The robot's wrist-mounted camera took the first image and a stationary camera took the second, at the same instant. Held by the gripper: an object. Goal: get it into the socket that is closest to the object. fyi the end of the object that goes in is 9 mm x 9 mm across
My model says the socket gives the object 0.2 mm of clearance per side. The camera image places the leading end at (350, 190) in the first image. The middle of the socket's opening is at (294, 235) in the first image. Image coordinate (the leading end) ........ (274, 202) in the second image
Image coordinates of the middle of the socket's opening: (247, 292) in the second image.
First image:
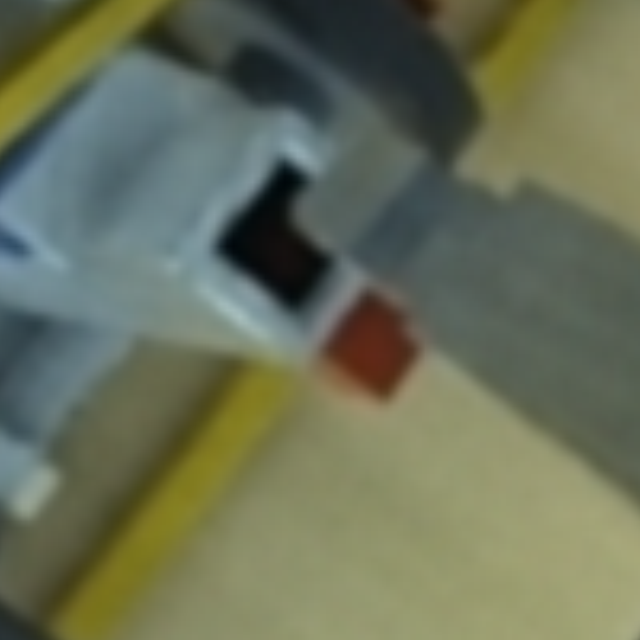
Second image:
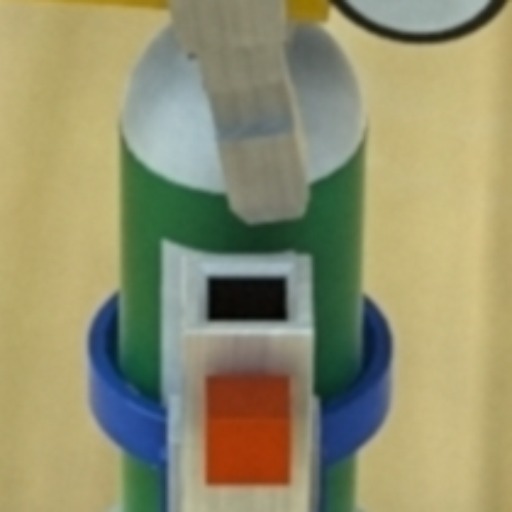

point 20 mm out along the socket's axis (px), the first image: (390, 242)
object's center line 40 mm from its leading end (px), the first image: (590, 344)
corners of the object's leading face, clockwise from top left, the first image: (351, 125), (412, 179), (350, 256), (286, 201)
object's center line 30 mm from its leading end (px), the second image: (232, 14)
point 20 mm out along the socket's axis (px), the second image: (249, 151)
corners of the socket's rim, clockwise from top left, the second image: (202, 265), (290, 265), (292, 319), (203, 319)
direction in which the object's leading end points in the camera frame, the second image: [0.17, 0.64, 0.75]
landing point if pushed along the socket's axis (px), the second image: (272, 281)
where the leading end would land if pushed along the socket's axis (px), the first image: (298, 189)
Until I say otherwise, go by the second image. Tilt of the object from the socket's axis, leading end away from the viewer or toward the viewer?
away
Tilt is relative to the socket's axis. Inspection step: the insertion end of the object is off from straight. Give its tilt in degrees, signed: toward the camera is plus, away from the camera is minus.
-8.9°
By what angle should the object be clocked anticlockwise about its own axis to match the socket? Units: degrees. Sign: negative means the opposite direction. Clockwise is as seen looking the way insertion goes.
-0.1
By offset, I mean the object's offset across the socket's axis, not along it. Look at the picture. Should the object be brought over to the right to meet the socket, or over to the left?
left
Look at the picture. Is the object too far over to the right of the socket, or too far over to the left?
right
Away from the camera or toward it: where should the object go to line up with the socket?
Toward it
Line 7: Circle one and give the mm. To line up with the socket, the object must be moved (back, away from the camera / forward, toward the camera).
Forward, toward the camera, 2.1 mm
